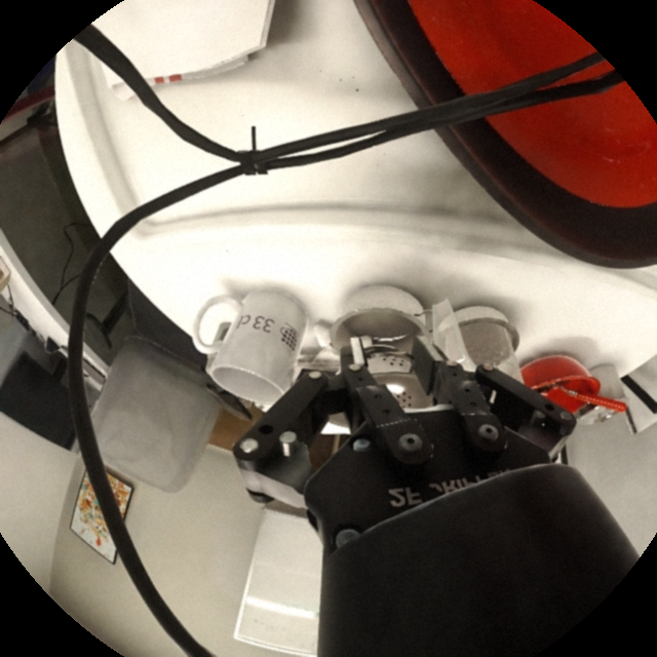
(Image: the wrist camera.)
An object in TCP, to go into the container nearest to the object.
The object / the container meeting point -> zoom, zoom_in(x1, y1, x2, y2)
zoom_in(290, 260, 480, 450)
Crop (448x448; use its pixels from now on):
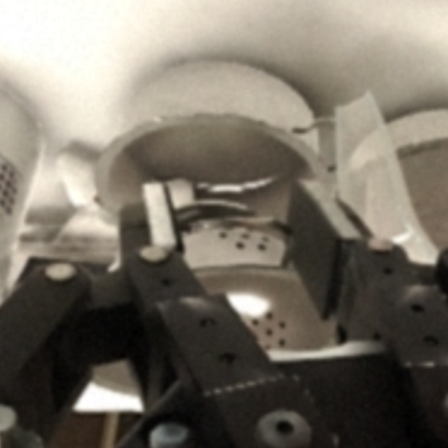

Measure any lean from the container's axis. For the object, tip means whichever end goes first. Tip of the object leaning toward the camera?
No

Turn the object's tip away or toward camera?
toward

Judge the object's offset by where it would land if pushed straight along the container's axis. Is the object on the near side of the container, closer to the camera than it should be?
Yes

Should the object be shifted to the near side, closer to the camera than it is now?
No

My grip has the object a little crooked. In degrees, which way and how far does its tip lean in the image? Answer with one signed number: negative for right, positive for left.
11°

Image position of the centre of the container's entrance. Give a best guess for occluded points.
[212, 196]

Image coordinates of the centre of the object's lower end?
[197, 248]

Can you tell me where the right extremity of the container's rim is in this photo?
[319, 206]

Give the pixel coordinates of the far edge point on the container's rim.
[206, 252]

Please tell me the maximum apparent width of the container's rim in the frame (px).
215 px

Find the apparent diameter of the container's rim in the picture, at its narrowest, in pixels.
128 px

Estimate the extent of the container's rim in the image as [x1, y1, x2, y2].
[105, 123, 320, 252]

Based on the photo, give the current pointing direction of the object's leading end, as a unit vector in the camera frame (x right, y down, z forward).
[0.00, -0.74, 0.67]

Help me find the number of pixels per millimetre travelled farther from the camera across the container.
1.4

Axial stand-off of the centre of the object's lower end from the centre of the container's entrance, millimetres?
32.8 mm

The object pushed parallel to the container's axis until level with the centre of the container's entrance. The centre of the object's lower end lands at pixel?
[204, 177]

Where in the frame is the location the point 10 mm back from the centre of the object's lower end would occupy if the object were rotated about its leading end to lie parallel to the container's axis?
[195, 272]
